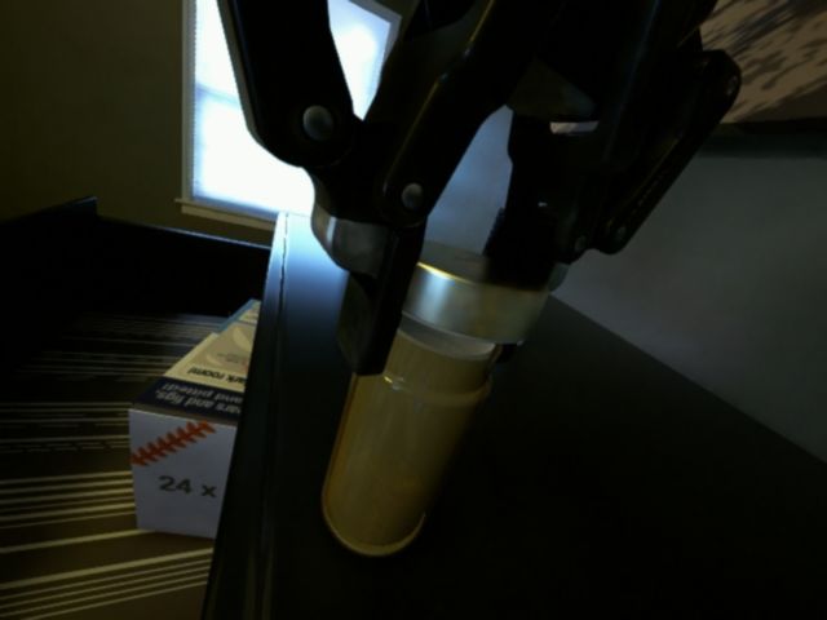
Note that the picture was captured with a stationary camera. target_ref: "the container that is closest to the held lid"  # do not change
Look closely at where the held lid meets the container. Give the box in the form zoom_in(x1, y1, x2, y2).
zoom_in(270, 170, 550, 450)
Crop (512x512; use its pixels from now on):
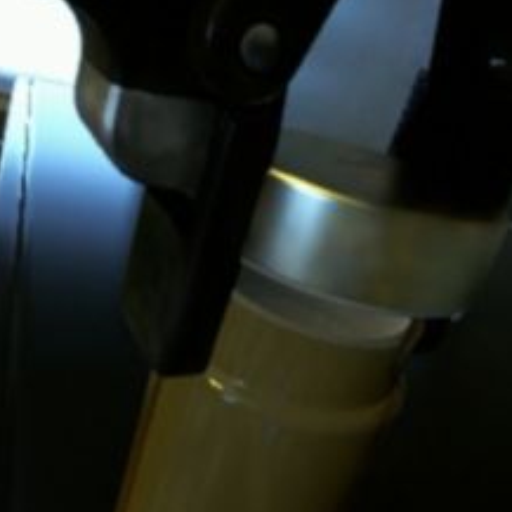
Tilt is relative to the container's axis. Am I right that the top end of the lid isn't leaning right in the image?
Yes
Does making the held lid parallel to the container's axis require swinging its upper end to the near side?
yes
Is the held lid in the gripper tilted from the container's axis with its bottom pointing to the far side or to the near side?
near side
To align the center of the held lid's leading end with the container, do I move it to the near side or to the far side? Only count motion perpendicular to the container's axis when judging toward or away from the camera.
far side
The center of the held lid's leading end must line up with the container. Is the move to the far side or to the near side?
far side
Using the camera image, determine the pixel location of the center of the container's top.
x=291, y=334
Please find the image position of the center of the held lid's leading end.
x=334, y=245
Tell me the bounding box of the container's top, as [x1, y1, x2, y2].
[174, 274, 405, 418]
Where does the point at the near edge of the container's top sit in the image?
x=264, y=402
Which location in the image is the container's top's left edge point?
x=181, y=291
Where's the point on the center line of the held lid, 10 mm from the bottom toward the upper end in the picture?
x=354, y=185
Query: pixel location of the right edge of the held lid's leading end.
x=473, y=291
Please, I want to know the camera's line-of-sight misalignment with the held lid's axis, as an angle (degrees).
73
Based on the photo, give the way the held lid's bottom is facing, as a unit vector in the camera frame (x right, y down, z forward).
[-0.26, 0.90, 0.35]
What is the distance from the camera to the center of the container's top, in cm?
10.0 cm
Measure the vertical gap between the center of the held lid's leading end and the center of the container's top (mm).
19
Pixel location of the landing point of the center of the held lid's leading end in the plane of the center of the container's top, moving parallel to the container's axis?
x=296, y=346
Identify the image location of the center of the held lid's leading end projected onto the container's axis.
x=327, y=236
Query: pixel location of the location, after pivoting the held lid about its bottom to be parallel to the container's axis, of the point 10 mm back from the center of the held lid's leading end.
x=356, y=186
